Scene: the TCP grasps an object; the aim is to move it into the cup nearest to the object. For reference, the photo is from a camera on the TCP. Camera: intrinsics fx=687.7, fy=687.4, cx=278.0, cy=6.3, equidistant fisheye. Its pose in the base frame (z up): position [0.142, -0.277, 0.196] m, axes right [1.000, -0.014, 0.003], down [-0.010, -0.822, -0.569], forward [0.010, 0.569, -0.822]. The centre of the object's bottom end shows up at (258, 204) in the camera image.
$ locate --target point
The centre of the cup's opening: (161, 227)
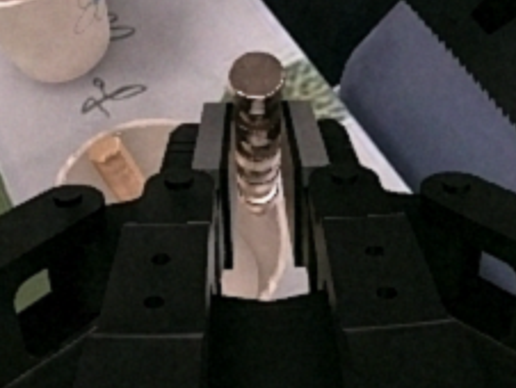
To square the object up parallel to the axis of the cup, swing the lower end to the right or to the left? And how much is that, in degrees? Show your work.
Lower end at (258, 204)
50 mm back along its center line: (257, 135)
If it were straight, that would be at (253, 139)
The difference has a component of 5.1 px to the right
At about 4.17 px/mm, that's 5.1 / 4.17 = 1.2 mm
Its tail end leans asin(1.2 / 50) = 1° that way, so its lower end points to the left
Answer: Right, 1°
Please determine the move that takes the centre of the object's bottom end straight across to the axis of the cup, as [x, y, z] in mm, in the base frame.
[-29.9, -7.0, 0.0]
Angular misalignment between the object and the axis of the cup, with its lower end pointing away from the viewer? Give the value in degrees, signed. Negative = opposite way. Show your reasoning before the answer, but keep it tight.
Lower end at (258, 204)
50 mm back along its center line: (257, 135)
If it were straight, that would be at (253, 139)
The difference has a component of 2.6 px away from the viewer
At about 3.83 px/mm, that's 2.6 / 3.83 = 0.7 mm
Its tail end leans asin(0.7 / 50) = 1° that way, so its lower end points toward the viewer
Answer: -1
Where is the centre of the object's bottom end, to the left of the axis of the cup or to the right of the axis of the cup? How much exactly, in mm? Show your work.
Lower end at (258, 204), cup at (161, 227)
Gap along the axis ≈ 2.6 mm
Pushed straight in, it lands at (258, 207)
Its miss has a component of 99.6 px to the right
Scale that way ≈ 3.25 px/mm
Offset = 99.6 / 3.25 = 30.6 mm
Answer: Right, 30.6 mm
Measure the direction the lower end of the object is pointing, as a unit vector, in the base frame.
[-0.02, -0.02, -1.00]
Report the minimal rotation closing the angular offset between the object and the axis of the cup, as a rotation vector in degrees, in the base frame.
[1, -1, 0]
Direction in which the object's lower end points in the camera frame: [-0.02, 0.59, 0.81]
